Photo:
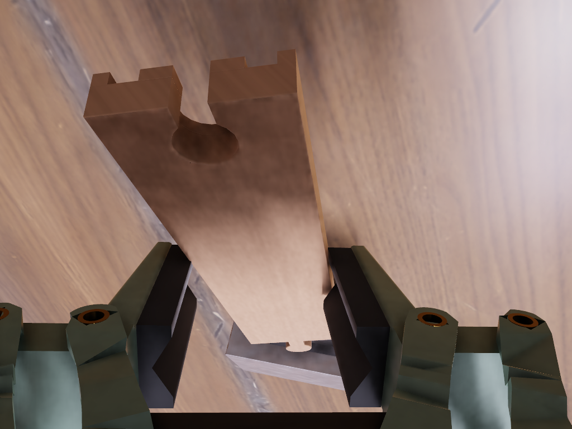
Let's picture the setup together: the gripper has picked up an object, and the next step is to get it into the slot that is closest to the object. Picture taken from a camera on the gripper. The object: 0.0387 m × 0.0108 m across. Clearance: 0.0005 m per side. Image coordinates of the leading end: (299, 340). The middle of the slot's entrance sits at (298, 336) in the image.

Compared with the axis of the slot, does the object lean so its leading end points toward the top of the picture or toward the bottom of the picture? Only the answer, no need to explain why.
Down
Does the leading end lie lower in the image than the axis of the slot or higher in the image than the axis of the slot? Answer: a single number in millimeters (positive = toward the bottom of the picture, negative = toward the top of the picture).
3
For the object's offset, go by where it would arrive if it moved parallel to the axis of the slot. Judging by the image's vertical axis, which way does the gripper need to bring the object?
Up
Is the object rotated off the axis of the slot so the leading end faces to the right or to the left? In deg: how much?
1° right
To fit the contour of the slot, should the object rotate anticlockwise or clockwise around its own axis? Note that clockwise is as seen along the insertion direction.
Clockwise
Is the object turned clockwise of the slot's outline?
No.
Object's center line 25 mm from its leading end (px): (292, 323)
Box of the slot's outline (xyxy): [255, 317, 342, 356]
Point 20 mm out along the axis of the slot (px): (293, 326)
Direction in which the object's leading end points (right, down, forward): [0.14, 0.49, 0.86]
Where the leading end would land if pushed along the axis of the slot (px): (301, 343)
